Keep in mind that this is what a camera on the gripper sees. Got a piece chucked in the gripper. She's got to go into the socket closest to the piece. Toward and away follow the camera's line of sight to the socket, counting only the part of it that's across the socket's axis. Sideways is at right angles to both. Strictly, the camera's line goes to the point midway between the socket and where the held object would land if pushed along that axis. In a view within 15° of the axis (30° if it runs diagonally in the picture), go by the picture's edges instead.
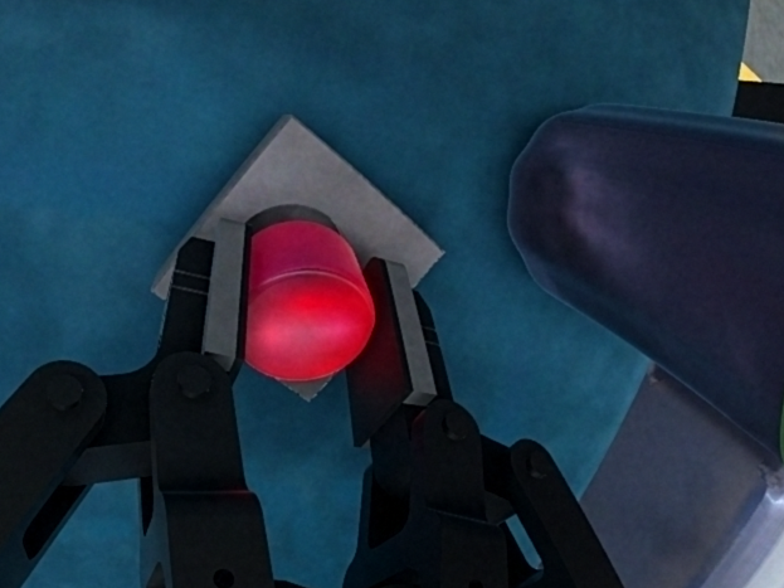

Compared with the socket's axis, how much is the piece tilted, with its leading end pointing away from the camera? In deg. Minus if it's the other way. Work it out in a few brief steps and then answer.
Leading end at [294, 279]
10 mm back along its center line: [299, 304]
If it were straight, that would be at [300, 293]
The difference has a component of 10.5 px farther from the camera
At about 4.36 px/mm, that's 10.5 / 4.36 = 2.4 mm
Its tail end leans asin(2.4 / 10) = 14° that way, so its leading end points closer to the camera
Final answer: -14

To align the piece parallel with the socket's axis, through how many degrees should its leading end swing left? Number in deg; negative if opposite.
7
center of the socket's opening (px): [289, 267]
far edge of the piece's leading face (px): [316, 325]
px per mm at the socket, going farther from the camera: 3.9
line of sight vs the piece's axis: 33°
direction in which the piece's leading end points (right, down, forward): [-0.07, -0.61, 0.79]
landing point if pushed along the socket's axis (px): [289, 267]
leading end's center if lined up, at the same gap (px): [294, 279]
